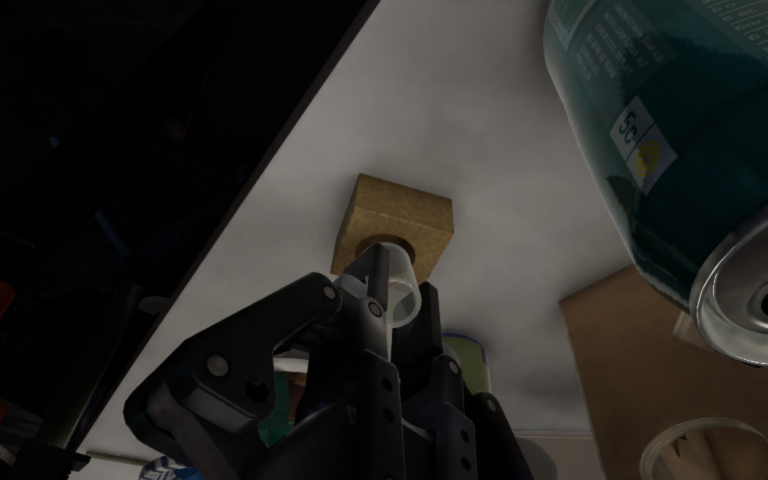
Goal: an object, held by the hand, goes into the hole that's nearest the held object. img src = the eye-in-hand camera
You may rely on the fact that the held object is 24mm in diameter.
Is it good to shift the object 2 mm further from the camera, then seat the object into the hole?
No. Swing the object's back end 8° to the left and 21° further from the camera, pivoting on its leading end. Then make that move, and slide it straight in.
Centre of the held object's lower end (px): (383, 266)
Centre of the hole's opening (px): (385, 255)
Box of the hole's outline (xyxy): [354, 233, 415, 276]
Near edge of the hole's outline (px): (386, 233)
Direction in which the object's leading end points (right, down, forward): [-0.11, -0.41, 0.91]
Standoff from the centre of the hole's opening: 8 mm
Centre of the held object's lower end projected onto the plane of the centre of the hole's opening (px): (384, 253)
